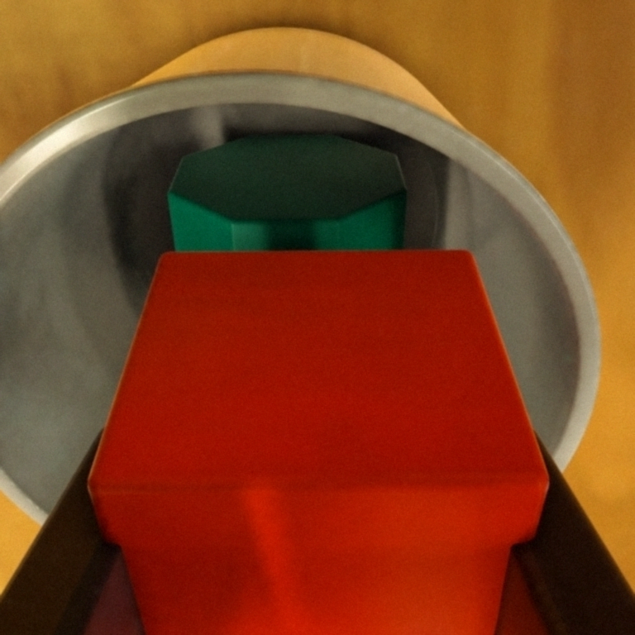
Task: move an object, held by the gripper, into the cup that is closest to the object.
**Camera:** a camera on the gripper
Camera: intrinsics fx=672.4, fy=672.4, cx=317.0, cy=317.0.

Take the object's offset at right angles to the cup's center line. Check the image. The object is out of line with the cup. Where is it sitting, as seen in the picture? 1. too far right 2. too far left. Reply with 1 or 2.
1
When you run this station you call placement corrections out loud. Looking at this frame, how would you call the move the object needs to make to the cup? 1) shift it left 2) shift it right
1
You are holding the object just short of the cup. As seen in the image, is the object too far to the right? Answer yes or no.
Yes
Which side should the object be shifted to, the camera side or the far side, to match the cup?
The far side, 12 mm.
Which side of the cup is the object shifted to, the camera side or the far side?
The camera side, 12 mm.
